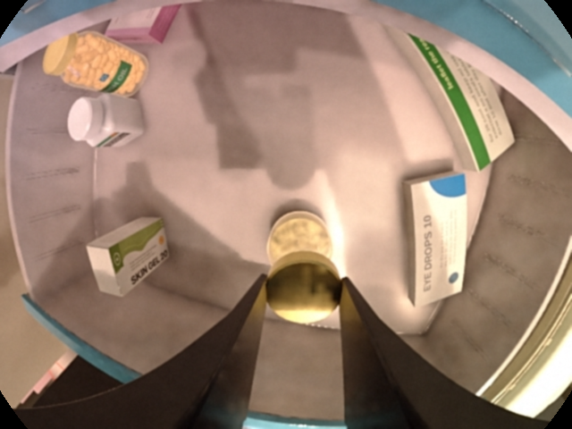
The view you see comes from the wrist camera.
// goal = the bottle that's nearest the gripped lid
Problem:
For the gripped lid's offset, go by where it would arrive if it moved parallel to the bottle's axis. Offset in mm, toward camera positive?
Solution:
5 mm
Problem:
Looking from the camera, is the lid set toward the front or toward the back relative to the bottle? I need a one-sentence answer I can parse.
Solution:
It is set toward the front.
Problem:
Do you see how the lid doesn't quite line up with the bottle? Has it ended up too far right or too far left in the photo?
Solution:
It's ended up too far right.
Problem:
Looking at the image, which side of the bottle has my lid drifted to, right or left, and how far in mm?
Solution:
Right, 2 mm
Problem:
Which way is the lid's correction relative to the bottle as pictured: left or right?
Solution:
Left
